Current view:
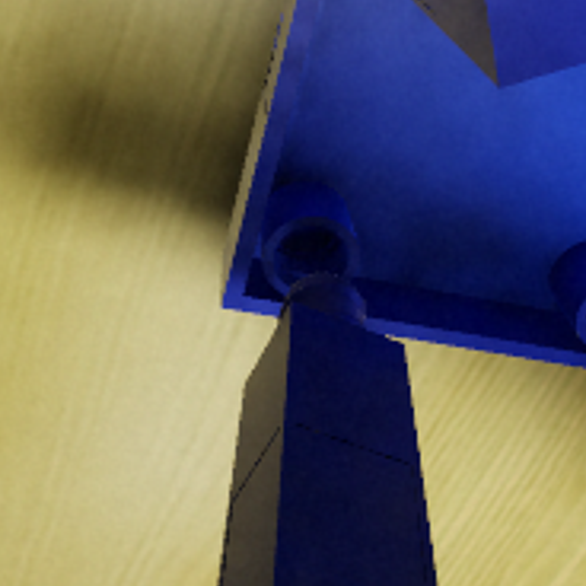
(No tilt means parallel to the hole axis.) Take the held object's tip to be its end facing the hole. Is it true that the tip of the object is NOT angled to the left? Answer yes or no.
yes

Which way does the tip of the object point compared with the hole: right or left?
Right

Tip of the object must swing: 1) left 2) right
1

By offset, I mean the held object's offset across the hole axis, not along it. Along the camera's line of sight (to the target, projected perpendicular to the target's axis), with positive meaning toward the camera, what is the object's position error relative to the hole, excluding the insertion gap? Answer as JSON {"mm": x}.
{"mm": 8.0}

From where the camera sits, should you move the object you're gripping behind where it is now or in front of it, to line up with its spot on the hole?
Behind
